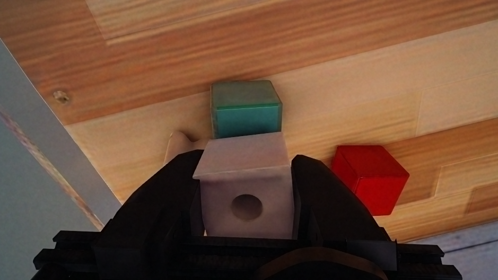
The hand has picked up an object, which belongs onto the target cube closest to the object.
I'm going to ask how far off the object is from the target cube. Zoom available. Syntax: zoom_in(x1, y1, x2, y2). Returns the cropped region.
zoom_in(120, 70, 330, 280)
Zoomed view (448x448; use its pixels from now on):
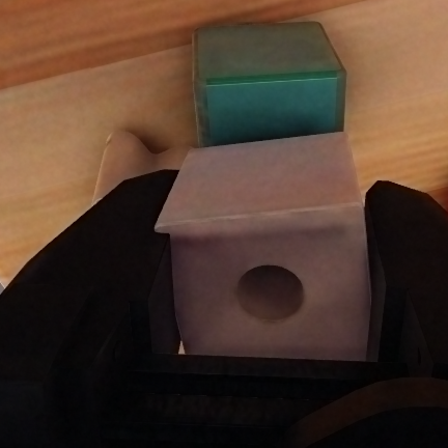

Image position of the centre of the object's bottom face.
(276, 206)

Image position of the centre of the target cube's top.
(273, 143)

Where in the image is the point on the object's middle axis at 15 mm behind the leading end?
(274, 249)

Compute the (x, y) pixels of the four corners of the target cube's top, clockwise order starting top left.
(193, 81), (348, 71), (341, 196), (205, 208)

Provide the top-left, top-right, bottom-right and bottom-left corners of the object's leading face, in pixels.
(186, 147), (347, 129), (360, 261), (214, 275)

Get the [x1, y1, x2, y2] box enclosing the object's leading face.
[186, 129, 360, 275]

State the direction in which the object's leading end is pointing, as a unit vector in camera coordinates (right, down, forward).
[0.04, -0.40, 0.92]

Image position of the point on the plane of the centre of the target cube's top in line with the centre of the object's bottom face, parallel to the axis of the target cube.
(271, 181)

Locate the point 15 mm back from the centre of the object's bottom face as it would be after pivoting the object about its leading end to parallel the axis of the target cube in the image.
(287, 260)

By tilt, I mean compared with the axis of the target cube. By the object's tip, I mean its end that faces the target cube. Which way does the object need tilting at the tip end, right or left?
Left

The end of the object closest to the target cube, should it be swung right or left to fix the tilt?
It should be swung left.

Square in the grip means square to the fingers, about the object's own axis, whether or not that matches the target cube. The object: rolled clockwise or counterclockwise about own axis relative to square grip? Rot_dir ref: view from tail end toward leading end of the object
Counterclockwise

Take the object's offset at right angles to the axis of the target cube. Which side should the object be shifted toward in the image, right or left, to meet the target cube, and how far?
Right, 1.8 mm

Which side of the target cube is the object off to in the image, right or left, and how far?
Left, 1.8 mm

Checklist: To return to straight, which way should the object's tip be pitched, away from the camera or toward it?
The tip should be pitched 11° toward the camera.

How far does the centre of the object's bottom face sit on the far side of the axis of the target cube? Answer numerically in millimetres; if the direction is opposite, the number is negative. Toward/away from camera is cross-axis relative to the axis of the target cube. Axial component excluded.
9.1

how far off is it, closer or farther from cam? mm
farther, 9.1 mm

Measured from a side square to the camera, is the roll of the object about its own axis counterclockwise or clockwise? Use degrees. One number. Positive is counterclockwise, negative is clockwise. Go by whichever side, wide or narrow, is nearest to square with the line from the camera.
11

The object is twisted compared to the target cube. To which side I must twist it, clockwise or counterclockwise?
Clockwise
